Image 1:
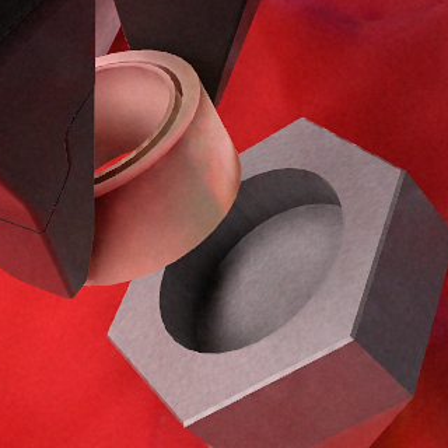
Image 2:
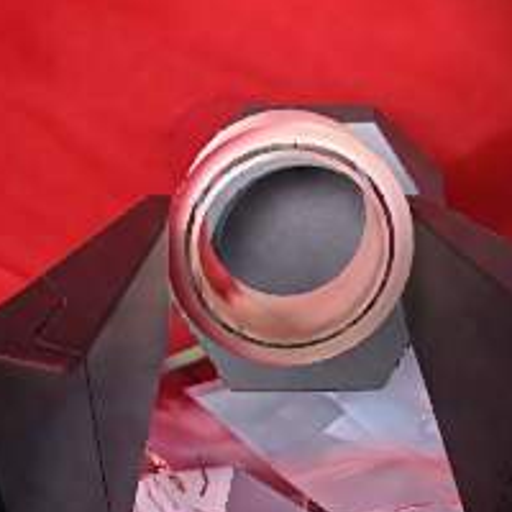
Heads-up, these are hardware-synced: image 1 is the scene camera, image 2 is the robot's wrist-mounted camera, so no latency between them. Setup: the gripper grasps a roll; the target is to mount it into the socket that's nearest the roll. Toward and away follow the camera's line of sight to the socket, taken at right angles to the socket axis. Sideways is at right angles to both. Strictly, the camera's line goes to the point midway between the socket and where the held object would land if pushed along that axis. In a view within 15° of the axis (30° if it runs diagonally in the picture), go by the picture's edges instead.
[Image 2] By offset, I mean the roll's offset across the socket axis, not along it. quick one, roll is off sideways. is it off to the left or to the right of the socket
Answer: to the left
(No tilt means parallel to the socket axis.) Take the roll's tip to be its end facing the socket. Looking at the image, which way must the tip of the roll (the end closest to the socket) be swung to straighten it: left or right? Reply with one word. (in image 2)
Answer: right
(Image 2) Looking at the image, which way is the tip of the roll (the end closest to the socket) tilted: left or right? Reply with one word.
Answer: left
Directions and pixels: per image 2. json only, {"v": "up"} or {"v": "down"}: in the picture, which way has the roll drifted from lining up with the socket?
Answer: {"v": "up"}
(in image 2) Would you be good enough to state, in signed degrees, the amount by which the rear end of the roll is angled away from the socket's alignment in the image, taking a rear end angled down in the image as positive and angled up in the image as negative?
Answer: +11.5°
